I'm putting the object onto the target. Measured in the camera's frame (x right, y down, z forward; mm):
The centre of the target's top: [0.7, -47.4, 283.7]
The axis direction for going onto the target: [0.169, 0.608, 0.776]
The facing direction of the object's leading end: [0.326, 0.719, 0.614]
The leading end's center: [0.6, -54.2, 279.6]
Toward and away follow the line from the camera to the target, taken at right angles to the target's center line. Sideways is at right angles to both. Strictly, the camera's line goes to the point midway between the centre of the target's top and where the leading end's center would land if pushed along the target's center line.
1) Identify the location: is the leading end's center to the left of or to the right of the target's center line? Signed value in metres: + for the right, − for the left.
+0.0016
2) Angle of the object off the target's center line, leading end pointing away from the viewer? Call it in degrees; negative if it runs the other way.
-12.2
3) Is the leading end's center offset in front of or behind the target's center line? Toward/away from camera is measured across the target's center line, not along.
Behind
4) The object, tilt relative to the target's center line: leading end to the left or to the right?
Right
